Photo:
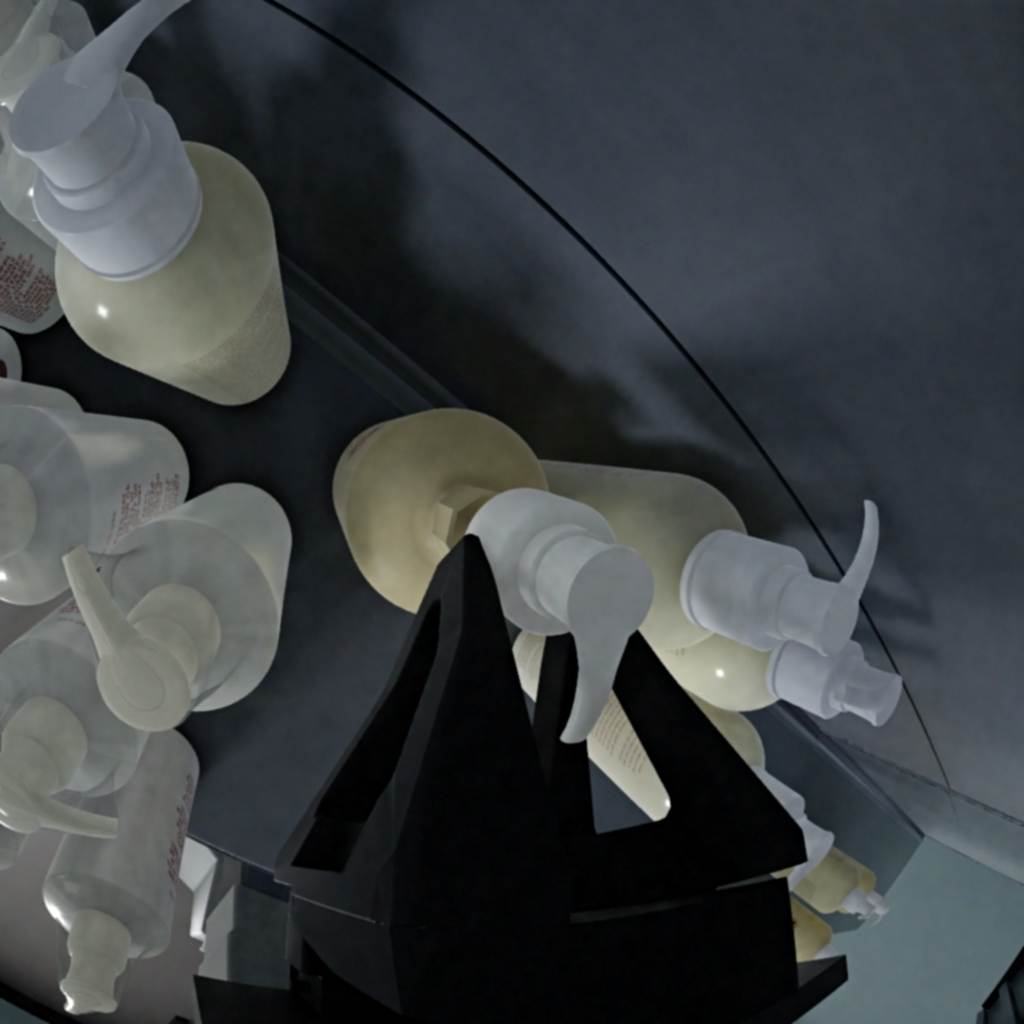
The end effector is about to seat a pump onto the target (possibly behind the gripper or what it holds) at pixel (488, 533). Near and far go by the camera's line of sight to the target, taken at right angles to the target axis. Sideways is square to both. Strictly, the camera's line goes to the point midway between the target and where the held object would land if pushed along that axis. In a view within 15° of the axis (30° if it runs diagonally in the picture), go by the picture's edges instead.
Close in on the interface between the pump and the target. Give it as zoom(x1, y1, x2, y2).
zoom(370, 400, 660, 690)
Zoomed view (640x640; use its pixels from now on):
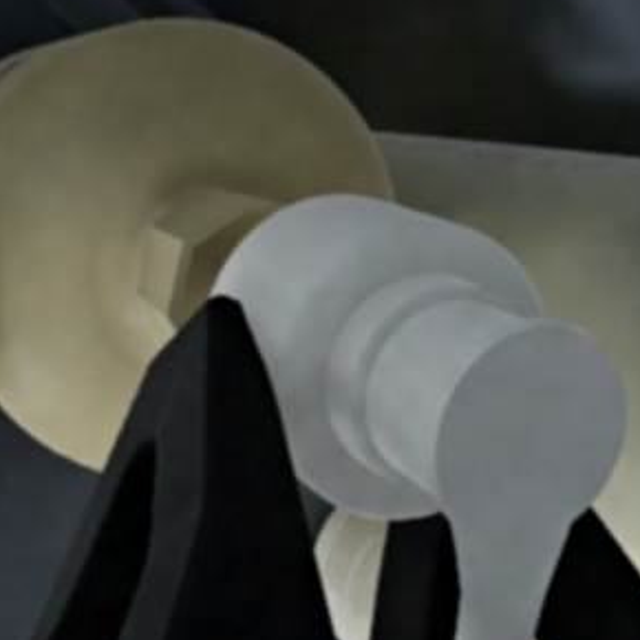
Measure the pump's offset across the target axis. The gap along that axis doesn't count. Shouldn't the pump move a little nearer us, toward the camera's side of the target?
Yes
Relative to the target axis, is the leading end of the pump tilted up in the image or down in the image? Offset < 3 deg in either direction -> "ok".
ok
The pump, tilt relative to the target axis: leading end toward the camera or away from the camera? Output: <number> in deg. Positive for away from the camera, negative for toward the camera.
0
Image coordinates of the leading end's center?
(335, 330)
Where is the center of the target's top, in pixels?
(260, 294)
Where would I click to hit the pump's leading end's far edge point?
(439, 381)
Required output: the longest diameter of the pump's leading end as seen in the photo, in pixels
272 px
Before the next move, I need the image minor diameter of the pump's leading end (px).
243 px
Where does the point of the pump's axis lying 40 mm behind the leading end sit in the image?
(538, 438)
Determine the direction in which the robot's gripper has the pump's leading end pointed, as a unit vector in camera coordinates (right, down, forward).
[-0.37, -0.14, 0.92]
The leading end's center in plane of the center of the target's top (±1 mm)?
no
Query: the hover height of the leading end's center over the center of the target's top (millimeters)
19.2 mm
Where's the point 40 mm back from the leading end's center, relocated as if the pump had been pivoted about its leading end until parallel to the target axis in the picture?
(542, 431)
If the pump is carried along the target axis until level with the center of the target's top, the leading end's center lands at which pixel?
(273, 299)
